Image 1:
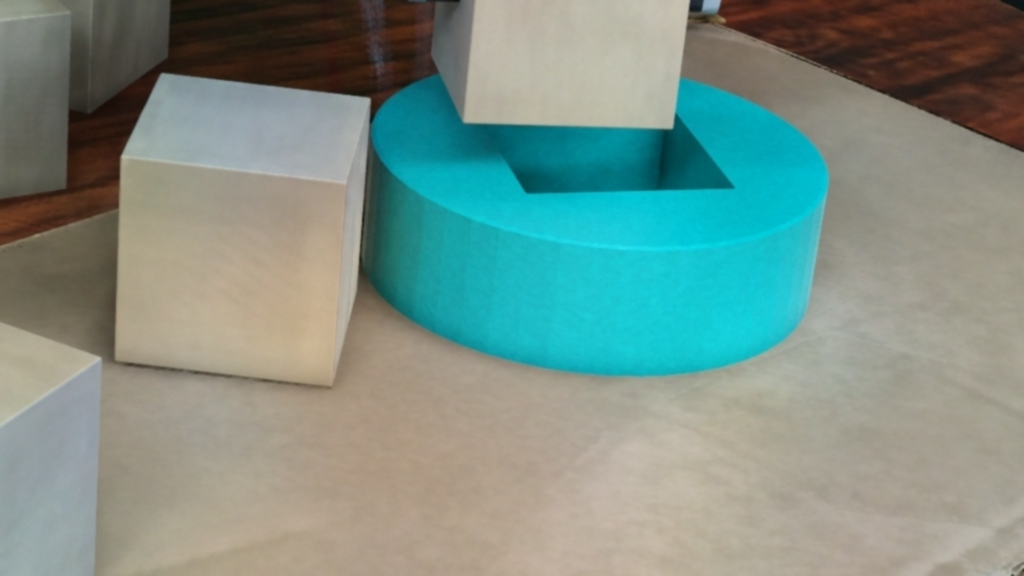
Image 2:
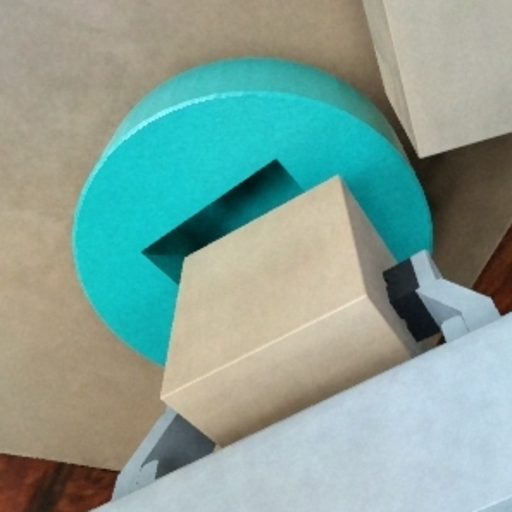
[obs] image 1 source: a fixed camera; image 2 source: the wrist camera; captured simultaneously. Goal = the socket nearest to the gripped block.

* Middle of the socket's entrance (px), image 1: [600, 146]
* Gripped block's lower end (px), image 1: [548, 92]
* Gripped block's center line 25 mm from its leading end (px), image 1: [557, 9]
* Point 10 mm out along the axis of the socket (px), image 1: [604, 115]
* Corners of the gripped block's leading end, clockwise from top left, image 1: [430, 55], [628, 62], [673, 130], [462, 124]
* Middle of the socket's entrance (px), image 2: [260, 260]
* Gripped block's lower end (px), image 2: [304, 272]
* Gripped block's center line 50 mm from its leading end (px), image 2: [317, 385]
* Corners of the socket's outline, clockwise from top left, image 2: [140, 251], [276, 157], [371, 269], [247, 346]
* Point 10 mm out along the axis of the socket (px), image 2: [259, 276]
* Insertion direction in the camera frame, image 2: [-0.12, -0.49, 0.86]
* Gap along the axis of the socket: 15.0 mm
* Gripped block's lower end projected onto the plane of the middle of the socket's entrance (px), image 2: [302, 249]
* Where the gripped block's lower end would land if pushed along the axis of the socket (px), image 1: [543, 139]
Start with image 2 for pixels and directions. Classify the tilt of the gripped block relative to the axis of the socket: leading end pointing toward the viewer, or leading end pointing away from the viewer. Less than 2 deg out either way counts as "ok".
Toward
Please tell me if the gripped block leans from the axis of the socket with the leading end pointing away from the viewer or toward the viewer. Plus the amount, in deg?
Toward, 3 deg
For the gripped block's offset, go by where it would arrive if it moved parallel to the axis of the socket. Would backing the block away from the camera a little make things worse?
No
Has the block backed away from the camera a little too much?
No
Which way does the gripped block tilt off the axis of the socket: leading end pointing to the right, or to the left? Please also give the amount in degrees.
Left, 1 deg
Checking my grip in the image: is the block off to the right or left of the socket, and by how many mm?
Right, 16.1 mm
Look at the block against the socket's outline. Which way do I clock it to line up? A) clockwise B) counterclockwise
B
